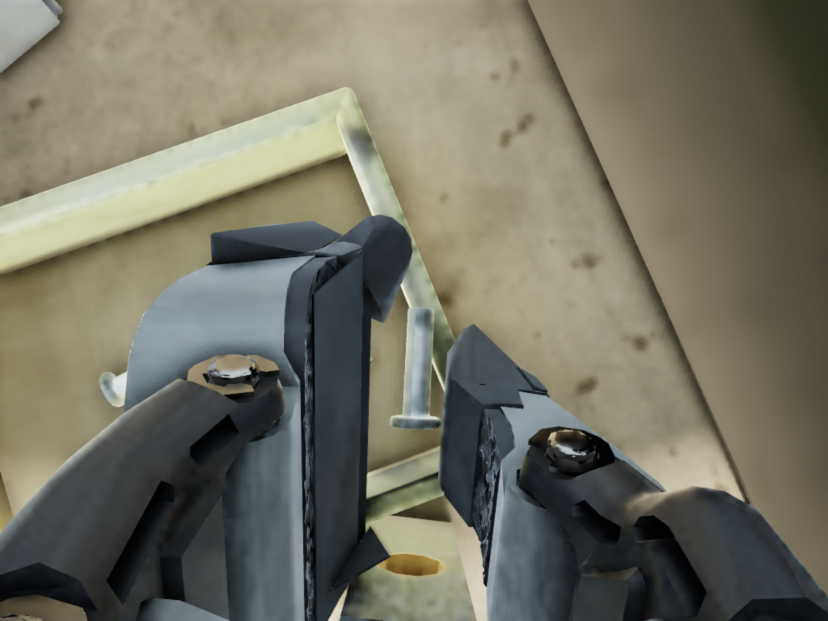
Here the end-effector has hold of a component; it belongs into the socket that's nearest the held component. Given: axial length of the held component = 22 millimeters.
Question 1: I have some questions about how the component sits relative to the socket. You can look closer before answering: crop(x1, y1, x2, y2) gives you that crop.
crop(160, 190, 580, 610)
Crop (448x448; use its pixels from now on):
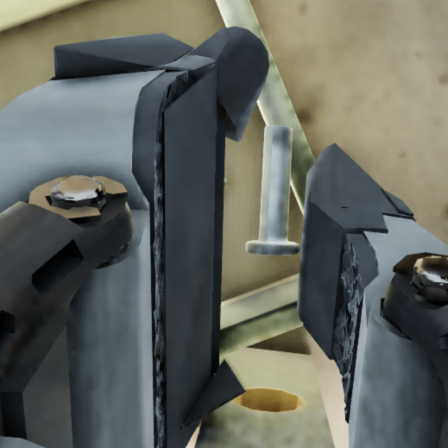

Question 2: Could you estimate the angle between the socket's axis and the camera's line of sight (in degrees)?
72

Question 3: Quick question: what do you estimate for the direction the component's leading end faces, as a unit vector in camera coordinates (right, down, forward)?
[-0.05, 1.00, -0.07]

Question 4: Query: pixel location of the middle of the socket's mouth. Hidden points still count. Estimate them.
(267, 399)

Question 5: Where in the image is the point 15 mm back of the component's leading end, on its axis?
(276, 167)

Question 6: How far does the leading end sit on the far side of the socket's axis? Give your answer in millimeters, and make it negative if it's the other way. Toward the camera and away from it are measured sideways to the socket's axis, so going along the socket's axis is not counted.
-0.7

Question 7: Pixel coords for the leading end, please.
(272, 252)

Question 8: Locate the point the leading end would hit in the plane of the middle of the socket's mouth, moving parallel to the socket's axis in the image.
(255, 399)

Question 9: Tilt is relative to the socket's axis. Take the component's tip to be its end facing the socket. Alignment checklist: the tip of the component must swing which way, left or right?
left

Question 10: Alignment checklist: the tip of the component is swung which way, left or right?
right

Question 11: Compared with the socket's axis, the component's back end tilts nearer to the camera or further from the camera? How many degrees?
0°
